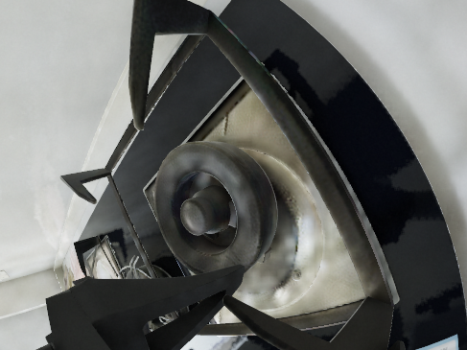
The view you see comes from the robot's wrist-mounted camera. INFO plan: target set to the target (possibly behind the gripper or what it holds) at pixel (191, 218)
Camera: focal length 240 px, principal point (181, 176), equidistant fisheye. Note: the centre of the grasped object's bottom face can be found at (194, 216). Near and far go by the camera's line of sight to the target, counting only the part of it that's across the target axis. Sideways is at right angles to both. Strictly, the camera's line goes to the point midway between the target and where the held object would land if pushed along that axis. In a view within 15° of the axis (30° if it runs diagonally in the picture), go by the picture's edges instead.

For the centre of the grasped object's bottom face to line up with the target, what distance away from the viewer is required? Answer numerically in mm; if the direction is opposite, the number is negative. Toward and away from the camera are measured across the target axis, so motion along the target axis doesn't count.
+11
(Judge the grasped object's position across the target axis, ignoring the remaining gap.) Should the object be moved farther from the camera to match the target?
Yes
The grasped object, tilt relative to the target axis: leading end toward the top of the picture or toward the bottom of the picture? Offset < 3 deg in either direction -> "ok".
ok
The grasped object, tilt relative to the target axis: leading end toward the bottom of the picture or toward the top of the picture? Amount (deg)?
up, 1 deg
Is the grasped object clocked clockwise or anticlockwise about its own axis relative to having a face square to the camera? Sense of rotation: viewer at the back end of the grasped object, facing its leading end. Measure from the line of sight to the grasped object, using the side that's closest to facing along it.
anticlockwise
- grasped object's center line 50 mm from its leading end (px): (141, 237)
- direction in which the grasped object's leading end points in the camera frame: [0.73, -0.17, 0.67]
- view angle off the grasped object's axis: 48 deg
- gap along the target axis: 6 mm
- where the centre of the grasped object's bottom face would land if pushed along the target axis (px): (199, 214)
